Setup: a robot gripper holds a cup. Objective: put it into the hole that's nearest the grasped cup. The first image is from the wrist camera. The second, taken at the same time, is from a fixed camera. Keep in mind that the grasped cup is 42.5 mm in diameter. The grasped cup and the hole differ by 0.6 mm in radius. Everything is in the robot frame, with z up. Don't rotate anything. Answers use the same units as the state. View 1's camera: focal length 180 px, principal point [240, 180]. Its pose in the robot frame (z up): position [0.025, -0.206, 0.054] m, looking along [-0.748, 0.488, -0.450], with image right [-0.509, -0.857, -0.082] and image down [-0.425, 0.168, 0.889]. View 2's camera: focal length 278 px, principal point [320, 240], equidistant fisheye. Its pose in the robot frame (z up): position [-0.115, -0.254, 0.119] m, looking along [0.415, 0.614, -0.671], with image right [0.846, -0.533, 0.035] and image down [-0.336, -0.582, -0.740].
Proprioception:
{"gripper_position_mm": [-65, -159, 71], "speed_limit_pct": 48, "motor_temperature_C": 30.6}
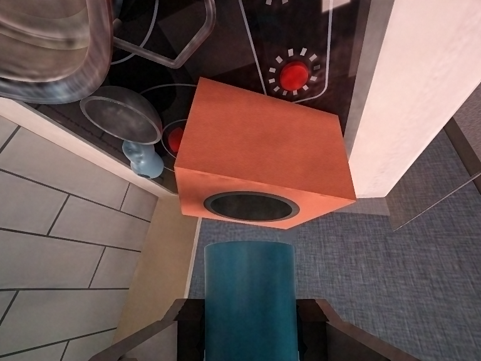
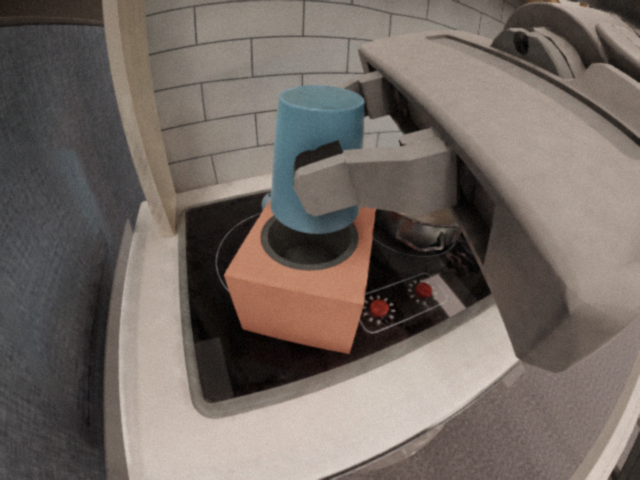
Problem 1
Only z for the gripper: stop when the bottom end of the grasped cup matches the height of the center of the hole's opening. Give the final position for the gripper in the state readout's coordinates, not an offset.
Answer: [-65, -159, 51]
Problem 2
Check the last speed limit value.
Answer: 48%
